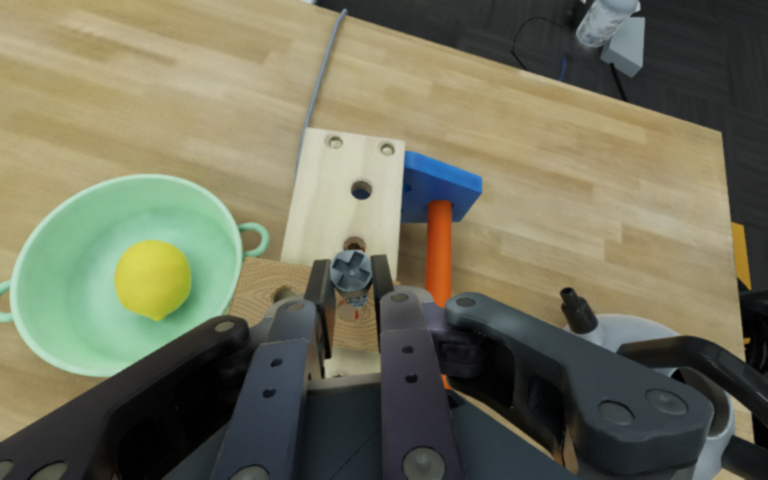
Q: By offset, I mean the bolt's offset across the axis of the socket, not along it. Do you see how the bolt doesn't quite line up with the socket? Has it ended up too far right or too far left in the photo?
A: It's ended up too far right.
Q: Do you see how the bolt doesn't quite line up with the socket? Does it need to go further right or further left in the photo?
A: It needs to go further left.
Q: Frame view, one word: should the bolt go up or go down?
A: down
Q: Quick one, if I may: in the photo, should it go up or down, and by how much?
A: Down, 3 mm
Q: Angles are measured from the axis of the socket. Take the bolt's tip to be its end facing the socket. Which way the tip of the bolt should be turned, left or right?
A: It should be turned to the left.
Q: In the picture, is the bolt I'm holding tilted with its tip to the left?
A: No
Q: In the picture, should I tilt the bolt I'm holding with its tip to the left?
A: Yes
